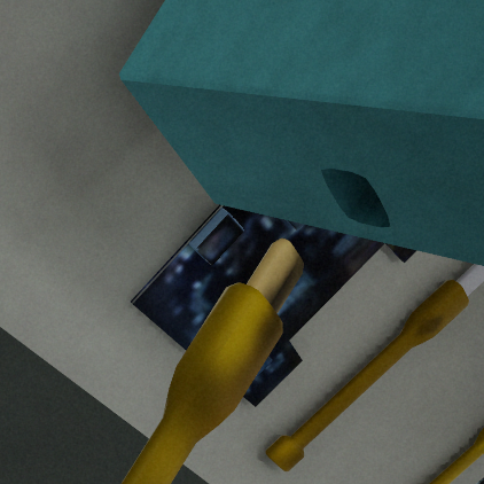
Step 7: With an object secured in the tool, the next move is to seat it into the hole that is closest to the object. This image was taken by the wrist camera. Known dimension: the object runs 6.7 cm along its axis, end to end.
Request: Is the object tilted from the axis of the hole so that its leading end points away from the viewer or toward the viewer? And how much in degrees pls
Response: 1° away
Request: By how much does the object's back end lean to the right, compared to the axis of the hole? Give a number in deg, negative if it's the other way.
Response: -1
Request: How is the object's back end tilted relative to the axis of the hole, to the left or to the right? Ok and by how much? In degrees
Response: 1° left
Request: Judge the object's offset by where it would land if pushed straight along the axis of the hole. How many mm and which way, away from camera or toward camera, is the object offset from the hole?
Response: 7.7 mm toward the camera.
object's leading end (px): (292, 251)
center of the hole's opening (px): (356, 198)
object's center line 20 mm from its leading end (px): (198, 400)
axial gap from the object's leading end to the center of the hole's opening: 12.3 mm
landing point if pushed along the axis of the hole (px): (347, 160)
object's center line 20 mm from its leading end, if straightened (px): (200, 401)
